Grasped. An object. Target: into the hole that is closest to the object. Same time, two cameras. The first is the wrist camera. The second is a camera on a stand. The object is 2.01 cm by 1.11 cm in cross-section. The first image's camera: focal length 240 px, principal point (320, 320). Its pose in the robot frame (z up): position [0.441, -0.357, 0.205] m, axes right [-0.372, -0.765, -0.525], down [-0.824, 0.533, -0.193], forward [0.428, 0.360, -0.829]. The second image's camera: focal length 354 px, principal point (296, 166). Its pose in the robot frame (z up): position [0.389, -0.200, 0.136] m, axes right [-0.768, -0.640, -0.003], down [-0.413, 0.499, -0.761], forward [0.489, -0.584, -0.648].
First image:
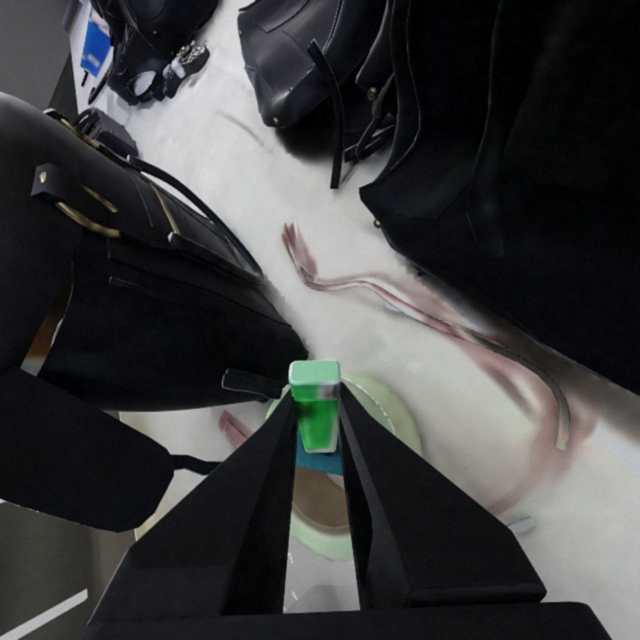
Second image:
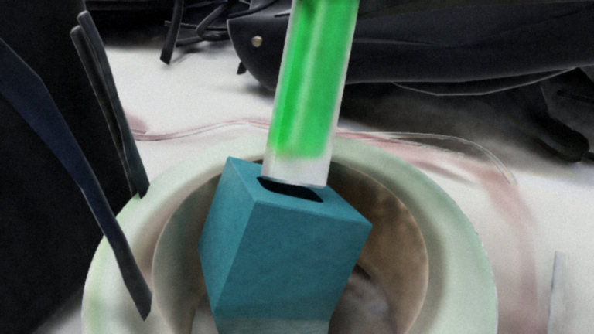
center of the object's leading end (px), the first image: (320, 443)
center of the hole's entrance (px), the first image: (319, 443)
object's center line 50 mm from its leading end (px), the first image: (317, 411)
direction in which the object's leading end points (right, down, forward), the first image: [0.03, 0.69, 0.72]
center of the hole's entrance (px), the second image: (290, 189)
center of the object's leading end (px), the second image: (293, 183)
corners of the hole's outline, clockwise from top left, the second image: (253, 174), (311, 188), (326, 204), (265, 190)
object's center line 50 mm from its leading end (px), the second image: (322, 23)
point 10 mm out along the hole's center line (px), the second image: (302, 159)
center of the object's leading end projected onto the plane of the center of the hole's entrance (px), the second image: (291, 189)
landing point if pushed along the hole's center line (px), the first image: (320, 443)

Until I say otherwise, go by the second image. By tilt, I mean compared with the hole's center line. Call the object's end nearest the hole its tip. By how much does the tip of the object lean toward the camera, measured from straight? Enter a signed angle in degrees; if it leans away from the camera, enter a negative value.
12°

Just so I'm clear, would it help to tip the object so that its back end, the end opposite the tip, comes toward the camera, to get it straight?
Yes

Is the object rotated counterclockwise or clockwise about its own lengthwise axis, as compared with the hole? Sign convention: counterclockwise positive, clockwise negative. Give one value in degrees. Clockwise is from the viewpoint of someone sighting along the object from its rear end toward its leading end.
11

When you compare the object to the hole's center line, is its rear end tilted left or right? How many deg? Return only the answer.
left, 11°

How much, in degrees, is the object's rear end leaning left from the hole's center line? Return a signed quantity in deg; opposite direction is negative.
11
